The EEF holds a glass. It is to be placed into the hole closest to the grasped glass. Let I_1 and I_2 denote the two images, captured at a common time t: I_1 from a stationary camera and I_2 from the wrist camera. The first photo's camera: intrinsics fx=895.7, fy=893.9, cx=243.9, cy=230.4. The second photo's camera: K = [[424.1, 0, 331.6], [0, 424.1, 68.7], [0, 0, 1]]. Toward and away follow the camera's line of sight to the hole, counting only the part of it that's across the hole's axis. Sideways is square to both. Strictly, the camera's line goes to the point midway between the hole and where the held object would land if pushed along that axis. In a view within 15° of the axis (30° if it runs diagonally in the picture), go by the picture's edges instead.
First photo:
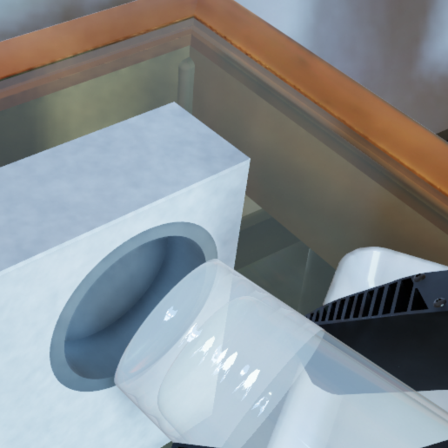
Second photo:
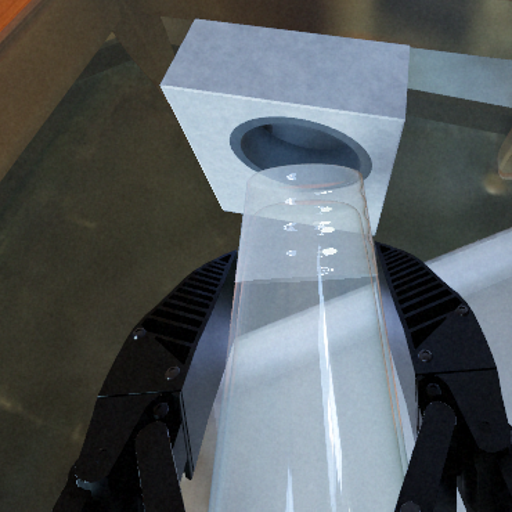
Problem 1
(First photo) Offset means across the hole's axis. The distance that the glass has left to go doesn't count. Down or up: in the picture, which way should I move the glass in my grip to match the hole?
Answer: down
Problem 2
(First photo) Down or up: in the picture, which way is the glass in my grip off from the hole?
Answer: up
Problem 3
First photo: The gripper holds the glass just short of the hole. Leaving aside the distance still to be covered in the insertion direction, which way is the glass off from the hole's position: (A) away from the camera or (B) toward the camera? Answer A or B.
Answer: A
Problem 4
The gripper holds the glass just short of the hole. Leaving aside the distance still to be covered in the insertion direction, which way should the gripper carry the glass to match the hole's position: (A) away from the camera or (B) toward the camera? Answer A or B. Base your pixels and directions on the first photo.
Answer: B
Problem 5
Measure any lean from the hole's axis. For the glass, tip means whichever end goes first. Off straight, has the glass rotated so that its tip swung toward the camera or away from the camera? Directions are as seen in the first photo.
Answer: Toward the camera
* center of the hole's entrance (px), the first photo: (138,309)
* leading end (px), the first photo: (167,321)
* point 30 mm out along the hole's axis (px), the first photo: (201,369)
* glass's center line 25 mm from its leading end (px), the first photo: (230,372)
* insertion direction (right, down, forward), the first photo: [-0.67, -0.54, 0.51]
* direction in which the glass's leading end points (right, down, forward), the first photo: [-0.77, -0.59, 0.23]
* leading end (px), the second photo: (305,177)
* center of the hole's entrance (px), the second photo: (300,157)
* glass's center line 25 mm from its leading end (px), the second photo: (306,239)
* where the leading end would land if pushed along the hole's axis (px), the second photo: (309,159)
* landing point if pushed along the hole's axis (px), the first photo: (149,304)
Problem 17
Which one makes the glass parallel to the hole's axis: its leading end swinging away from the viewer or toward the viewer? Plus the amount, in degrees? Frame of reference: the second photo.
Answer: 10° away
